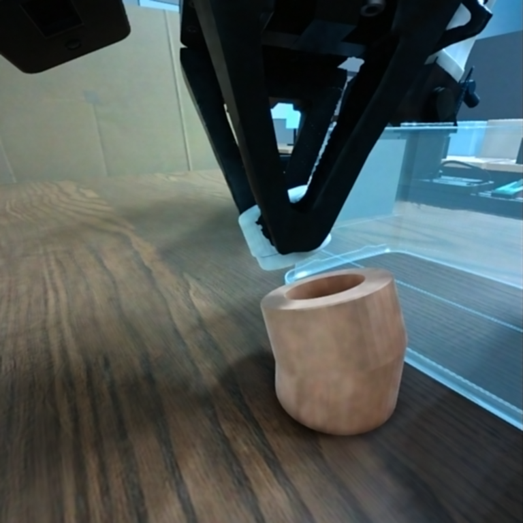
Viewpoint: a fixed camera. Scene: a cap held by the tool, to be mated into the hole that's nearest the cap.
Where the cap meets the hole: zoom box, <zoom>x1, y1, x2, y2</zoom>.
<zoom>150, 160, 380, 390</zoom>
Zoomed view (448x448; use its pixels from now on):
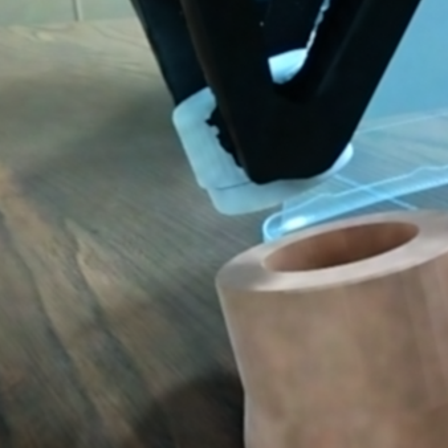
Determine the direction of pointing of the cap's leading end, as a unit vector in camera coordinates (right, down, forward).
[0.41, 0.87, 0.26]
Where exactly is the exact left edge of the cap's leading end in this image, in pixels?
[216, 206]
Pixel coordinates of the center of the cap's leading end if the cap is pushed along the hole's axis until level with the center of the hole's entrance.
[302, 253]
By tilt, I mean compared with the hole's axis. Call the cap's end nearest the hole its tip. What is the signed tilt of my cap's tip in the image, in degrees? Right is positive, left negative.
9°
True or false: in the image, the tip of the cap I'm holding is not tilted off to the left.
True
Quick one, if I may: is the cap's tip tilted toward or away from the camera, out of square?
Away
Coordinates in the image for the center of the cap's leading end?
[283, 178]
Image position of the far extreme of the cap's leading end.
[279, 161]
